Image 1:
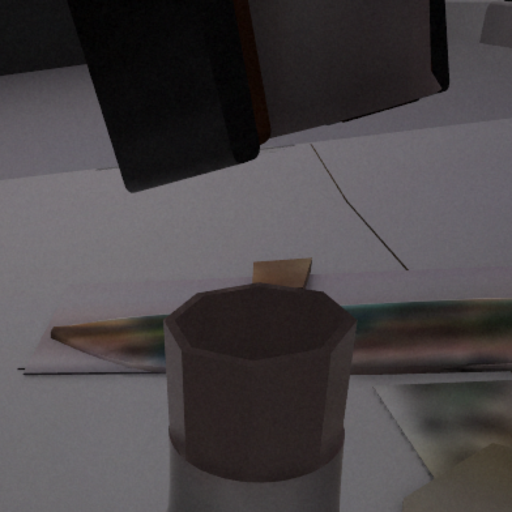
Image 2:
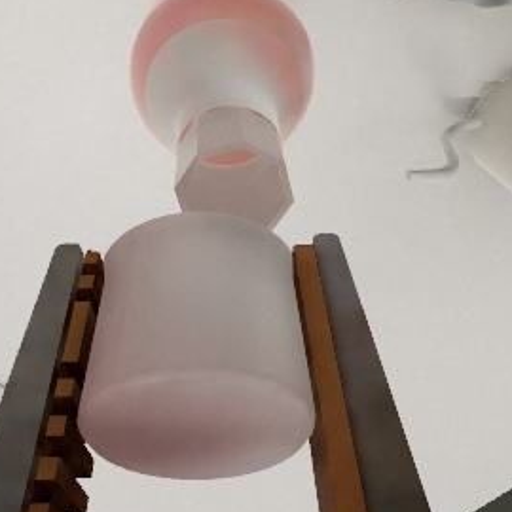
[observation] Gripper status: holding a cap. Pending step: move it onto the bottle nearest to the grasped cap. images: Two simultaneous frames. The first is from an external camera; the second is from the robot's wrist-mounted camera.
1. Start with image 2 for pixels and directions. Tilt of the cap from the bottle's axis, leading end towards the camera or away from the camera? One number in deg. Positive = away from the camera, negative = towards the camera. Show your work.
If it were straight, the cap would be seen about 42° from end-on
It's seen about 54° from end-on
Its rear end leans 54 - 42 = 12° away from the camera, so its leading end points towards the camera
=> -12
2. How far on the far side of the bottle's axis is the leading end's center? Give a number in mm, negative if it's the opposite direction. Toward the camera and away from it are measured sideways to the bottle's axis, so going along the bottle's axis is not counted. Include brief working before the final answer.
Image 2: leading end at (199, 280), bottle at (234, 195)
Image 1: leading end at (289, 125), bottle at (257, 319)
Let g be the gap along the axis, d the offset away from image 2's camera, and s the offset to the right in image 2
s ≈ -7.1 mm
In image 2 it looks 12.8 mm out along the axis: 0.54 g + 0.84 d + 0.06 s = 12.8
In image 1 it looks 22.9 mm out along the axis: 0.9 g + 0.25 d - 0.36 s = 22.9
Solving: g = 22.2 mm, d = 1.5 mm
=> 1.5
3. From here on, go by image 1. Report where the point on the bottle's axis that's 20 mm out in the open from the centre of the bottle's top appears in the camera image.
(262, 160)
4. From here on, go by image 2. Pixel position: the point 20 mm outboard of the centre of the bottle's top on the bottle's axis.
(242, 261)
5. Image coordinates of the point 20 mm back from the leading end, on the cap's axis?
(197, 415)
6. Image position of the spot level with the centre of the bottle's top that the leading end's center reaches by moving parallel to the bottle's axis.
(199, 203)
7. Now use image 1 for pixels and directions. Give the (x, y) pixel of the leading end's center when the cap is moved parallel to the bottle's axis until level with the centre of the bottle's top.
(279, 298)
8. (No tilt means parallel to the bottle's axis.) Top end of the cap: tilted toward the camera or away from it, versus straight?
Away
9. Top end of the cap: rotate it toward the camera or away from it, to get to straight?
Toward
